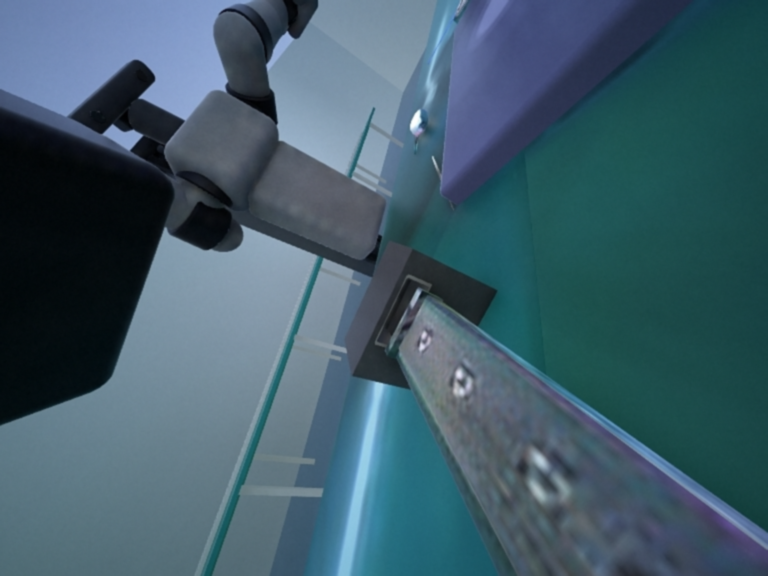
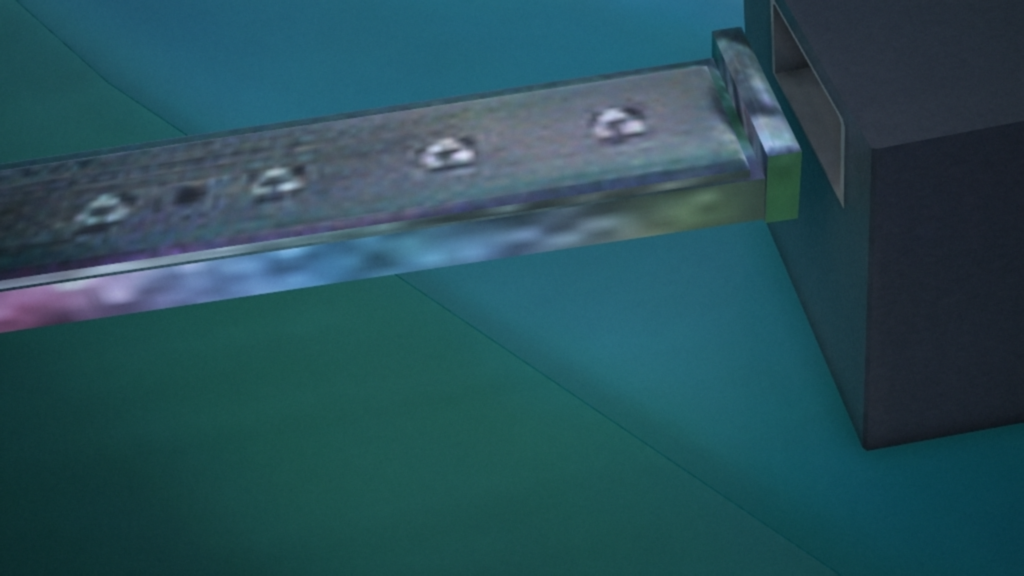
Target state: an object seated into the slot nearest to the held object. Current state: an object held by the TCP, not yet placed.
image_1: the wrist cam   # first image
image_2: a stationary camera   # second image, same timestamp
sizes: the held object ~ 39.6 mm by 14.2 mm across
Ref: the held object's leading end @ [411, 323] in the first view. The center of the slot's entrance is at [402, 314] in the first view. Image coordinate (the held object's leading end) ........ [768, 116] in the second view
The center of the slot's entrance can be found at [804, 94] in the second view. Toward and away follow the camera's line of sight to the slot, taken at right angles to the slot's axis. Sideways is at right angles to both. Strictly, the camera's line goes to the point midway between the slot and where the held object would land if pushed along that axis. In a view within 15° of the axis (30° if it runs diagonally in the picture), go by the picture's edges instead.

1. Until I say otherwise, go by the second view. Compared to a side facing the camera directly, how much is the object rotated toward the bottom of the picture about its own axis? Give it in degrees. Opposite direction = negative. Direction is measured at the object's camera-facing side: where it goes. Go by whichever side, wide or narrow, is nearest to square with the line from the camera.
+35
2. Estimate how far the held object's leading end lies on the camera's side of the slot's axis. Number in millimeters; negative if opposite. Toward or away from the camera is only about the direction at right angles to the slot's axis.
-3.7
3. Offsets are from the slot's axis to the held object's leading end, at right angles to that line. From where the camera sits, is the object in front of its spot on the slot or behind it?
behind
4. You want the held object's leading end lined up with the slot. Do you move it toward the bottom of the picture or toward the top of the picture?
Up
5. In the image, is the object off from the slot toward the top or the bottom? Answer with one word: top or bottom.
bottom
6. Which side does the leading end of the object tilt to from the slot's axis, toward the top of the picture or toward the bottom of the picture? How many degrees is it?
Down, 2°
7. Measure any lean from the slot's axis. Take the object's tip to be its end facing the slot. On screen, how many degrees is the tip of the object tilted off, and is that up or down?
2°, down
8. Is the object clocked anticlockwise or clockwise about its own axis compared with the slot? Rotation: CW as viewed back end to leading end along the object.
Clockwise
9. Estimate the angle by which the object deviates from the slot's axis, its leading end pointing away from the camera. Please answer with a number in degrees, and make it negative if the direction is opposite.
+2
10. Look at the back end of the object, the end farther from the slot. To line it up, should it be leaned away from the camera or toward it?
Away
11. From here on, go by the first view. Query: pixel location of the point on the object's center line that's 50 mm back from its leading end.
[457, 383]
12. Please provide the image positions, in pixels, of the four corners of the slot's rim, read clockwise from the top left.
[407, 277], [429, 287], [398, 348], [376, 341]
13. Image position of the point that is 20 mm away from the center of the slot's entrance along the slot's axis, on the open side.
[416, 330]
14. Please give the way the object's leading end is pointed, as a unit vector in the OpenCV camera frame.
[-0.21, -0.26, 0.94]
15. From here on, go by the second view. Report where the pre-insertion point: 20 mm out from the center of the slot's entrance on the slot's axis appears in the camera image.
[688, 117]
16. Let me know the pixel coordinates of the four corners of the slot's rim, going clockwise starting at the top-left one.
[772, 1], [841, 120], [840, 198], [775, 74]
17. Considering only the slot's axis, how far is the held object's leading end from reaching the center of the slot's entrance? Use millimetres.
5.9 mm
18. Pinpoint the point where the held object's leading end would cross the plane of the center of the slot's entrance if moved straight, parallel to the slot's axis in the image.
[802, 109]
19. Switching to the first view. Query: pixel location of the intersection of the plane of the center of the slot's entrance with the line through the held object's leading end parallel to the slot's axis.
[407, 319]
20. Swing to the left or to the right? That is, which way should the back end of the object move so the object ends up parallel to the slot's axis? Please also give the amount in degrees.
Right, 1°
